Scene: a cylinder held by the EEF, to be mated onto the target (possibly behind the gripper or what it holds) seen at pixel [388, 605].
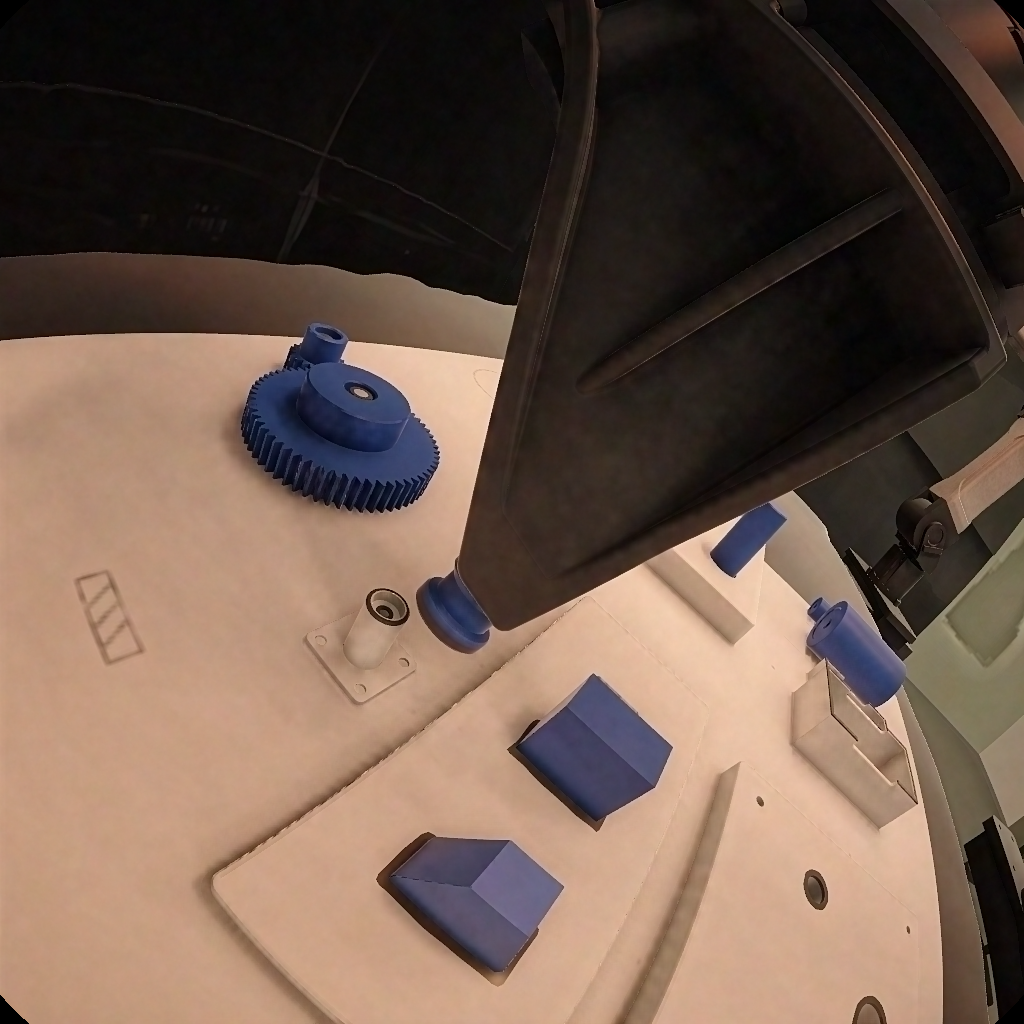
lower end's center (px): x=446, y=620
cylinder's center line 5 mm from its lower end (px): x=467, y=602
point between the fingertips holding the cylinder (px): x=484, y=584
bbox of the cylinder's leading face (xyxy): [413, 587, 477, 655]
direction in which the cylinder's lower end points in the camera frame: [-0.72, 0.67, 0.19]
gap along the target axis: 5.2 mm
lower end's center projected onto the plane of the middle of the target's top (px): x=434, y=638
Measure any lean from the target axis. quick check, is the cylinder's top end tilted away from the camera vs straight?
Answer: yes
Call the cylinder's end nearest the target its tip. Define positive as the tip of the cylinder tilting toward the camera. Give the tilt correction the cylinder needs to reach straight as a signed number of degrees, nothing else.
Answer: -15
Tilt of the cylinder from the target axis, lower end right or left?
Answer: left
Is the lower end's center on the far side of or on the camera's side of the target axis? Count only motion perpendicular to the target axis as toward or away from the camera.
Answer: camera's side
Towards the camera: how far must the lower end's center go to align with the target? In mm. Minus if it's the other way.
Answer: -0.9
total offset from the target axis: 10.0 mm
